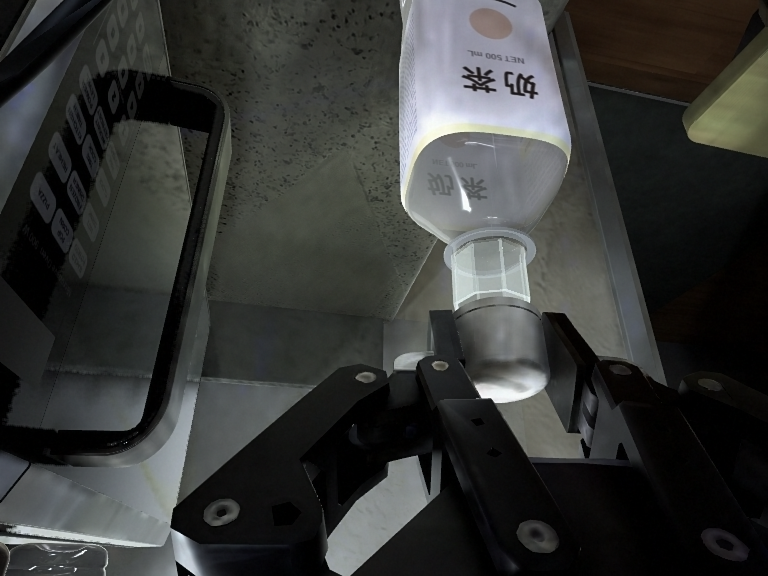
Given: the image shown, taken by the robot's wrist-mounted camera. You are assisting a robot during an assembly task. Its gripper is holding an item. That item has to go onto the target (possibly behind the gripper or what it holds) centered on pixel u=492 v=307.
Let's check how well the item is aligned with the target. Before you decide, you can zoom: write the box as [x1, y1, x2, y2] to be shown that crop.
[380, 220, 560, 400]
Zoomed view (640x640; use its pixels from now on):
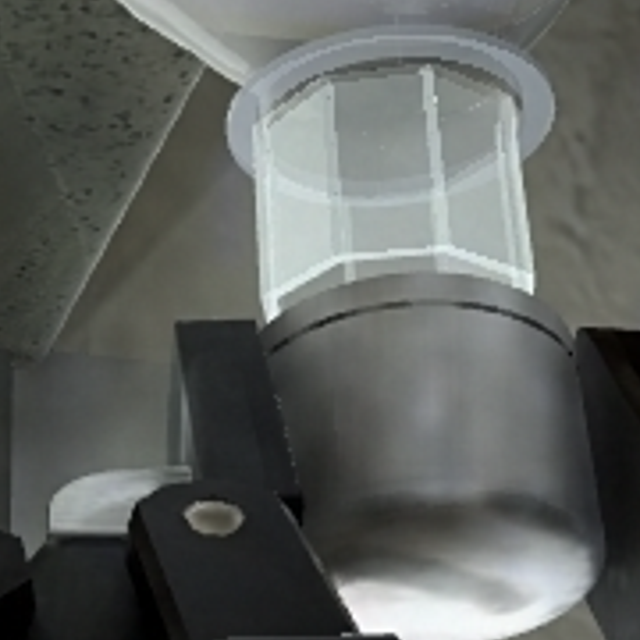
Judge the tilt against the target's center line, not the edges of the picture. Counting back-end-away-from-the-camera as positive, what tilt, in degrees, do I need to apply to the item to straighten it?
7 degrees
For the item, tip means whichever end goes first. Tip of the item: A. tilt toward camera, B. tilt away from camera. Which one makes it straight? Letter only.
A
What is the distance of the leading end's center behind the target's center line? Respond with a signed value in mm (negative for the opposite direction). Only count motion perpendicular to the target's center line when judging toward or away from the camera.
2.5
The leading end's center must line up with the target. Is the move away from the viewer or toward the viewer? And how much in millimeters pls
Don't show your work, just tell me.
2.5 mm toward
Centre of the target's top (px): [399, 310]
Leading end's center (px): [405, 364]
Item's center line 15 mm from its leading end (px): [419, 508]
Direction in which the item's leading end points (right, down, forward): [0.04, -0.82, 0.58]
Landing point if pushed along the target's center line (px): [400, 322]
